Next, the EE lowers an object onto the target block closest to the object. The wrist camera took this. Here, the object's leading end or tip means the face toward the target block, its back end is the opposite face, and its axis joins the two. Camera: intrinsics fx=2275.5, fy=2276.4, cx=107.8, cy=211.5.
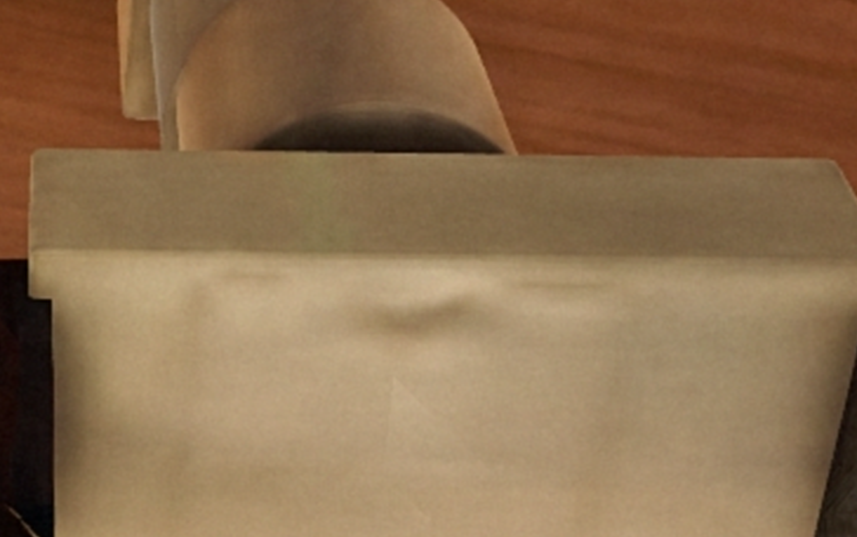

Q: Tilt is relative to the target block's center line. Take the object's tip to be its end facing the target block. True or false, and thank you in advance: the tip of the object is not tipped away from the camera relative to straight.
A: True
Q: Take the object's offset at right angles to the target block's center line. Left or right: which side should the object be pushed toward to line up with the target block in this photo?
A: left
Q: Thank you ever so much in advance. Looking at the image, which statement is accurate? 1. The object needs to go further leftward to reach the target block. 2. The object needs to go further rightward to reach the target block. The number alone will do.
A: 1
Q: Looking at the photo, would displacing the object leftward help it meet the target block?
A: Yes
